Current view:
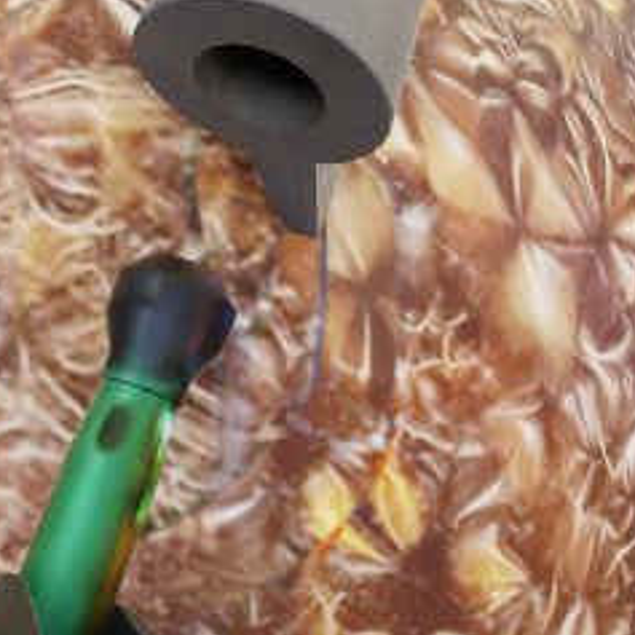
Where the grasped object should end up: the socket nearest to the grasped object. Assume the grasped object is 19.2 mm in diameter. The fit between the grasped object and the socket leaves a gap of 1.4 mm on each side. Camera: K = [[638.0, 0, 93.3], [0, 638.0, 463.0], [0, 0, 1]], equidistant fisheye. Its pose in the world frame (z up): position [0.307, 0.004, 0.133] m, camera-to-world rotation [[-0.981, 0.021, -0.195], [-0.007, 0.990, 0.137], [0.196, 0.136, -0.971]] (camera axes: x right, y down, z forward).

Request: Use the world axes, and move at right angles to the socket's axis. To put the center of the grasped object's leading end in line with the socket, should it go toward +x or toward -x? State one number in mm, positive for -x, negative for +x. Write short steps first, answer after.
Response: Move to the right ≈ -0.2 mm, along [-0.89, 0.37, 0.25]
Move away from the viewer ≈ -5.0 mm, along [-0.23, 0.10, -0.97]
x: -0.2 × -0.89 + -5.0 × -0.23 = 1.3 mm
=> -1.3
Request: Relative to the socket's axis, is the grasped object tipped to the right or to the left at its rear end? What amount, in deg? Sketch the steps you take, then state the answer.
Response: Leading end at (185, 272)
50 mm back along its center line: (69, 581)
If it were straight, that would be at (59, 575)
The difference has a component of 11.4 px to the right
At about 6.59 px/mm, that's 11.4 / 6.59 = 1.7 mm
Its rear end leans asin(1.7 / 50) = 2° that way, so its leading end points to the left
=> 2° right
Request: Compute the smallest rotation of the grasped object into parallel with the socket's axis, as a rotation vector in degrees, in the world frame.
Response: [-1, 0, -2]
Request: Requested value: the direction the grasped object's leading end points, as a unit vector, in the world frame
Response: [-0.36, -0.93, -0.02]
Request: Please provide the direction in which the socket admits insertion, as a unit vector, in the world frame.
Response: [-0.38, -0.92, 0.00]
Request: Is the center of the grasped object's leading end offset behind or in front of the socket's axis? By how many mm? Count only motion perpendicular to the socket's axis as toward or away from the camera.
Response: 5.0 mm behind
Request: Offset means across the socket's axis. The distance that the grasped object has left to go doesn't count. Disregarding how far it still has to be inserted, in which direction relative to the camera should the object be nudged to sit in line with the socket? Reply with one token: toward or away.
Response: toward
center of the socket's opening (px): (258, 89)
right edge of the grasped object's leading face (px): (233, 291)
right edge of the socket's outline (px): (322, 117)
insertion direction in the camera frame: [0.38, -0.92, -0.05]
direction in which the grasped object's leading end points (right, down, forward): [0.35, -0.94, -0.04]
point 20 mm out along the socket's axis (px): (217, 190)
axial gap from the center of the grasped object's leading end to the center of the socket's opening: 32.8 mm
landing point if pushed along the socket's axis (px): (253, 104)
